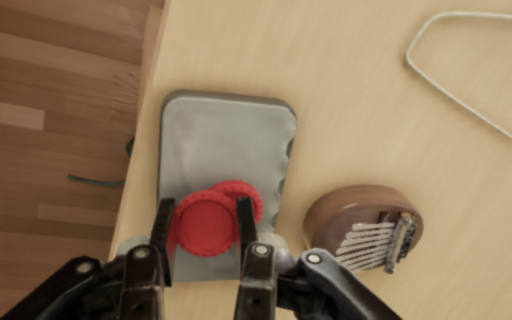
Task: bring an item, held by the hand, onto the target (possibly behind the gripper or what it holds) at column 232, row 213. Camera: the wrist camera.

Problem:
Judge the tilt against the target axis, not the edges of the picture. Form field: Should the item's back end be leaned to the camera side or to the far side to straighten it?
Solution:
The back end should be leaned 18° to the far side.
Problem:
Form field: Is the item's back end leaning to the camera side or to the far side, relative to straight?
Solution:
The back end leans 18° to the camera side.
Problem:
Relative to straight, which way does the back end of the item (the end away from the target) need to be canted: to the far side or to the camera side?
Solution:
Far side
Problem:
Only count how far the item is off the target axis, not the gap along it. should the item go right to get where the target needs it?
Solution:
yes
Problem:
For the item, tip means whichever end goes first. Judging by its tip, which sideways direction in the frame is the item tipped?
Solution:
Right
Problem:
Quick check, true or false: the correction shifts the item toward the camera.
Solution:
False
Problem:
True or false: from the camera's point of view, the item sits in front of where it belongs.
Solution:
True
